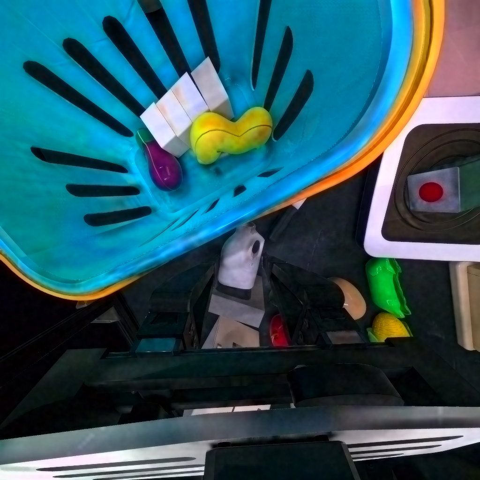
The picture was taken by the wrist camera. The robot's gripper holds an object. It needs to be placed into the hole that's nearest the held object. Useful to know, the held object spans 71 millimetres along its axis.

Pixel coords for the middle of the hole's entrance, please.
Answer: (233, 288)
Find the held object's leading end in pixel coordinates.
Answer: (236, 279)
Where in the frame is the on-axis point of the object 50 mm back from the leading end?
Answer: (243, 242)
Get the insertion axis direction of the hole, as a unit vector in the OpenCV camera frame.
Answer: [-0.28, 0.93, 0.25]
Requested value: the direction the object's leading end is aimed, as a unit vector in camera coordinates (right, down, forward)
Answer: [-0.15, 0.88, 0.46]
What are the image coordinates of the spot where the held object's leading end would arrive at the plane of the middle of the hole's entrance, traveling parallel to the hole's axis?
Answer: (233, 288)
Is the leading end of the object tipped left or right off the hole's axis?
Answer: right
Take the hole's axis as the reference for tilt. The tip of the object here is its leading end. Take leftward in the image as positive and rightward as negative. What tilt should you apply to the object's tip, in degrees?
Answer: 5.2°
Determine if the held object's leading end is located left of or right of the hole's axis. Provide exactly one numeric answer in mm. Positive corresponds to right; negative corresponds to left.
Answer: -0.4
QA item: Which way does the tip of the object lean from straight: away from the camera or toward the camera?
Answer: The tip leans 13.1° away from the camera.
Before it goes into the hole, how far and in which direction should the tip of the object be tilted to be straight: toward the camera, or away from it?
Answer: 13.1° toward the camera
